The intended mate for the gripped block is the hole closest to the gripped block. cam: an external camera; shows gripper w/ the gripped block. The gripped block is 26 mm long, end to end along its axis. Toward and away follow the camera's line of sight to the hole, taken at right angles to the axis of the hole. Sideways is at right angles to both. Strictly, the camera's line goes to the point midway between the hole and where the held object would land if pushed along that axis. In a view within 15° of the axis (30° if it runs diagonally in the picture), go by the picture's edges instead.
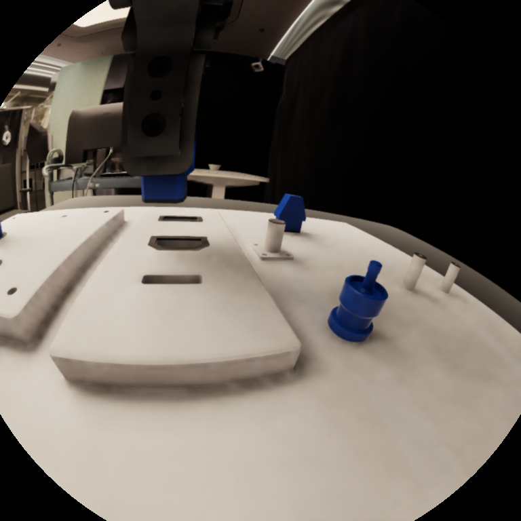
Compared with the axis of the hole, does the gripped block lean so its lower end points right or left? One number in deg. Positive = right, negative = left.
5
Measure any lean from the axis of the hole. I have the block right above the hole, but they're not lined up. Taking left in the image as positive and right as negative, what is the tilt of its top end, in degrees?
5°
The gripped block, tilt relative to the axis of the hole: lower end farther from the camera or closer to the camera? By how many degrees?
8° farther
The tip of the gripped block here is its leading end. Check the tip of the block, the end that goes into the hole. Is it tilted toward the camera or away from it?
Away from it
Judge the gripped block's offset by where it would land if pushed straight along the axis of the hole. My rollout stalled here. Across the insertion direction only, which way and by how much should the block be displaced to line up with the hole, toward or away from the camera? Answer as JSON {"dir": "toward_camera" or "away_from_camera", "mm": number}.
{"dir": "toward_camera", "mm": 3}
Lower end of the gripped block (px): (163, 199)
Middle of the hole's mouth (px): (178, 242)
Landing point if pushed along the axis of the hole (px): (163, 239)
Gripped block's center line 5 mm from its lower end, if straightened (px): (164, 186)
